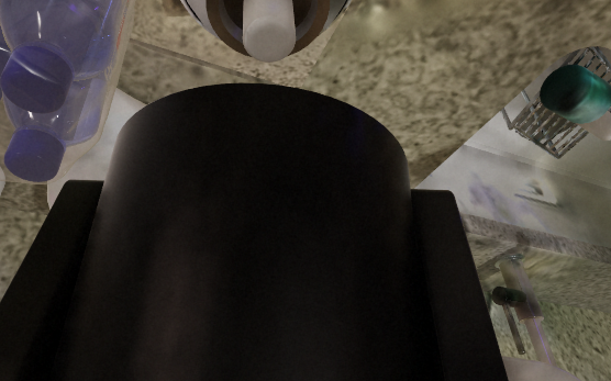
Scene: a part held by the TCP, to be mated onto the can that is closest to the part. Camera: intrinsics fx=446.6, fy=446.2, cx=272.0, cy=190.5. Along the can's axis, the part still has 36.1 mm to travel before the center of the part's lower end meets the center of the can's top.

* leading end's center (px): (260, 180)
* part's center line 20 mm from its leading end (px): (251, 288)
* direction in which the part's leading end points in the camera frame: [0.06, -0.87, 0.48]
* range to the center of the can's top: 10.5 cm
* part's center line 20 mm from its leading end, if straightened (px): (262, 282)
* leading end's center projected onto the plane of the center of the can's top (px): (259, 56)
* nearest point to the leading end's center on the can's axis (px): (273, 168)

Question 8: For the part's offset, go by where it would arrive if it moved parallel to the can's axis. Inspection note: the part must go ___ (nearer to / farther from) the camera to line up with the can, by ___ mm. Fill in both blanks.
Nearer to, 3.4 mm

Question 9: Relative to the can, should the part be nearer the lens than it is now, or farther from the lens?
Nearer

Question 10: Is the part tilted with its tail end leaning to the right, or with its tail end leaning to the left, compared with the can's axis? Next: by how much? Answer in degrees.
left, 5 deg

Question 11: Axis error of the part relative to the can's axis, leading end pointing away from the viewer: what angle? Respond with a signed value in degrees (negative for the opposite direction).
-7

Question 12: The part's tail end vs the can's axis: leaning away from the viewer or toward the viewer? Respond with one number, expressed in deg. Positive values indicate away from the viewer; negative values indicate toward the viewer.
7
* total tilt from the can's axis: 9 deg
